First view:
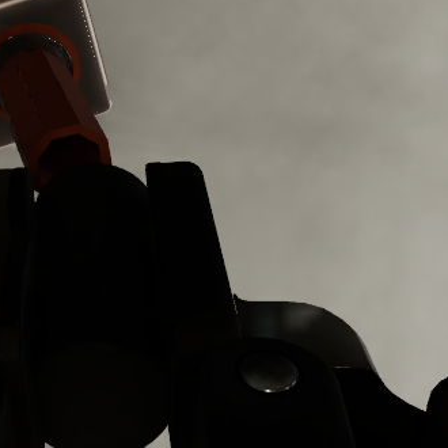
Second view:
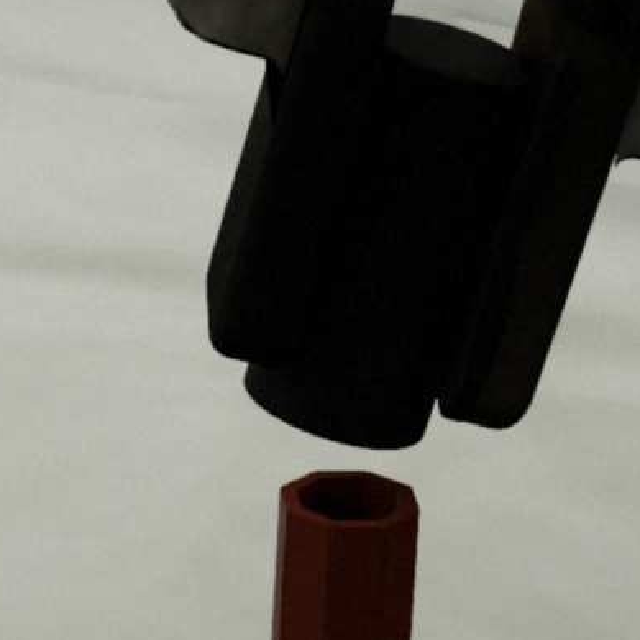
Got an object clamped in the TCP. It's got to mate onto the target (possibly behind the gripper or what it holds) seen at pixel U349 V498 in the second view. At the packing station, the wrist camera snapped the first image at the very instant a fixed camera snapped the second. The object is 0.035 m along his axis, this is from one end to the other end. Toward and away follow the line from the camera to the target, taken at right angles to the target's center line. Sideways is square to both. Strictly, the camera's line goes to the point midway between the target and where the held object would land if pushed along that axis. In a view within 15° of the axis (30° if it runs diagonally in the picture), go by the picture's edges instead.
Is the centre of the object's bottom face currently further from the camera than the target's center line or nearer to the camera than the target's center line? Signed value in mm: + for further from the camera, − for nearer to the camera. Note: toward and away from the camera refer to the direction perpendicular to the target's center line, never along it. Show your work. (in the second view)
The second view: leading end at (332, 409), target at (349, 498)
The first view: leading end at (95, 214), target at (70, 164)
Let g be the gap along the axis, d the offset away from the second view's camera, and s the offset to the right in the second view
s ≈ -1.9 mm
In the second view it looks 7.9 mm out along the axis: 0.91 g + 0.41 d = 7.9
In the first view it looks 7.6 mm out along the axis: 0.52 g + 0.79 d - 0.32 s = 7.6
Solving: g = 6.7 mm, d = 4.5 mm
Answer: 4.5
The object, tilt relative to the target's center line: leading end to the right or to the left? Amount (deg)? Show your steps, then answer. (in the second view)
Leading end at (332, 409)
30 mm back along its center line: (433, 101)
If it were straight, that would be at (351, 94)
The difference has a component of 82.6 px to the right
At about 11.52 px/mm, that's 82.6 / 11.52 = 7.2 mm
Its tail end leans asin(7.2 / 30) = 14° that way, so its leading end points to the left
Answer: Left, 14°
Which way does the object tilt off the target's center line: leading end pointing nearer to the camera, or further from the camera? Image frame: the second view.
Nearer
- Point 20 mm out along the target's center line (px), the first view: (106, 240)
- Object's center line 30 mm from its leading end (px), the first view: (96, 371)
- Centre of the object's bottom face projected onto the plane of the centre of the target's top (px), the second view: (328, 476)
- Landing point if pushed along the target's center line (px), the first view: (83, 190)
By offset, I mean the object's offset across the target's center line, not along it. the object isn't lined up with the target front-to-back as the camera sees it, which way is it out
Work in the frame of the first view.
back, away from the camera
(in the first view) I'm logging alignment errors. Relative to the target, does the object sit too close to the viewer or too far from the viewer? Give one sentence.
It sits too far from the viewer.
